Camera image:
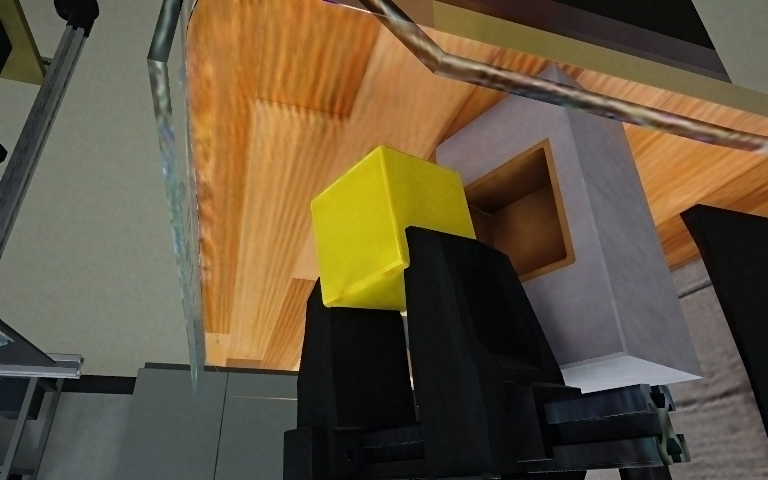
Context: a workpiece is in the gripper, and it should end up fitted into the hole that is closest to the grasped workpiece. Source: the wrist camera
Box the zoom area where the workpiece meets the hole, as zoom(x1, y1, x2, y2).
zoom(260, 120, 610, 470)
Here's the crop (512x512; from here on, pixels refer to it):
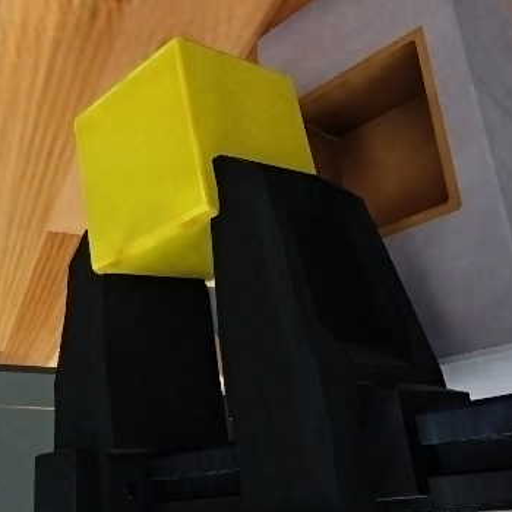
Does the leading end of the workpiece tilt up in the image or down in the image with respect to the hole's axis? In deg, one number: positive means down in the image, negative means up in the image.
-7
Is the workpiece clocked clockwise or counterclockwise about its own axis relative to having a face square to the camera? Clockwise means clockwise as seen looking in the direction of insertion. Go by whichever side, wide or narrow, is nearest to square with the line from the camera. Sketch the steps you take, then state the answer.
Across its leading end, its midline runs from [236, 112] to [269, 259]
Square to the camera, that would run from [267, 103] to [237, 261]
So it's rolled about 31° counterclockwise
Answer: counterclockwise
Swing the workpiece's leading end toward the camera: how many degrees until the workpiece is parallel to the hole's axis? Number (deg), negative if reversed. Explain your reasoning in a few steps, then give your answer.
If it were straight, the workpiece would be seen about 50° from end-on
It's seen about 44° from end-on
Its back end leans 50 - 44 = 6° toward the camera, so its leading end points away from the camera
Answer: +6
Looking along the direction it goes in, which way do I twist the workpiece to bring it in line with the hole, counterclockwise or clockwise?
Twist it 2° clockwise.
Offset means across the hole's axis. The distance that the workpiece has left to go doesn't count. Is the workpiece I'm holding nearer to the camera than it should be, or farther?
It's farther than it should be.
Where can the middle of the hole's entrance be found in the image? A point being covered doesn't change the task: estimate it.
[355, 151]
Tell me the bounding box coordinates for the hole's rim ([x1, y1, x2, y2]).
[285, 37, 449, 260]
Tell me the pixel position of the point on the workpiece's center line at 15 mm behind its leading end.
[191, 171]
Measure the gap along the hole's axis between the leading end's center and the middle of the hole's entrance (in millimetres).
15.3 mm
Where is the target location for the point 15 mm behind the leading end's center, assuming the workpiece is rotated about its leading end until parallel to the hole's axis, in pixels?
[189, 158]
